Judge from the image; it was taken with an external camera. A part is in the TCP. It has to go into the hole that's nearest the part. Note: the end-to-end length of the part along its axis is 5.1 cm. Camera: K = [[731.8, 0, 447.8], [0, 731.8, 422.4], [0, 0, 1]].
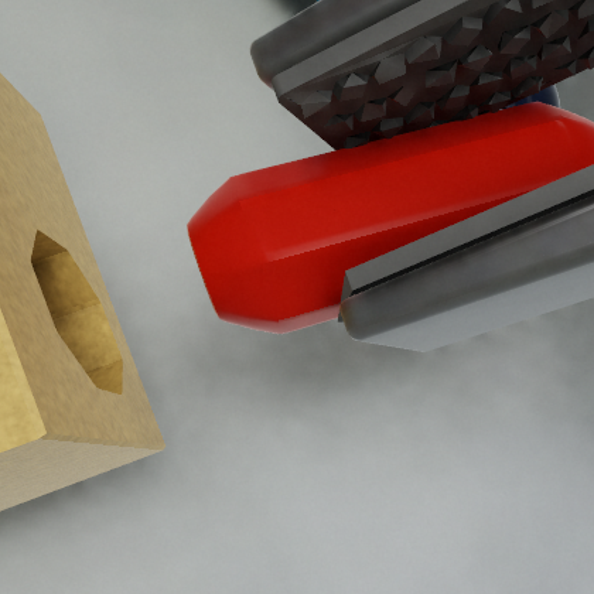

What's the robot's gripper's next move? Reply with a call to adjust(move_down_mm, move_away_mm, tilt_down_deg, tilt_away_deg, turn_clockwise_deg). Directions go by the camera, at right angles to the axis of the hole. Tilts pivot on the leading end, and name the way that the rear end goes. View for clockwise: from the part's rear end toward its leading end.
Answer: adjust(0.0, 0.1, -4, -5, 0)
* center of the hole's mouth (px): [81, 315]
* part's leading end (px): [202, 273]
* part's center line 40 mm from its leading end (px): [520, 186]
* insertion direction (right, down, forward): [-0.93, 0.36, -0.10]
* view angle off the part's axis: 88.0°
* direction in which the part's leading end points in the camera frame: [-0.93, 0.31, -0.21]
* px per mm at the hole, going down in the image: 9.4
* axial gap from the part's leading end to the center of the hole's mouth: 14 mm
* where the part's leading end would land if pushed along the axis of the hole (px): [81, 315]
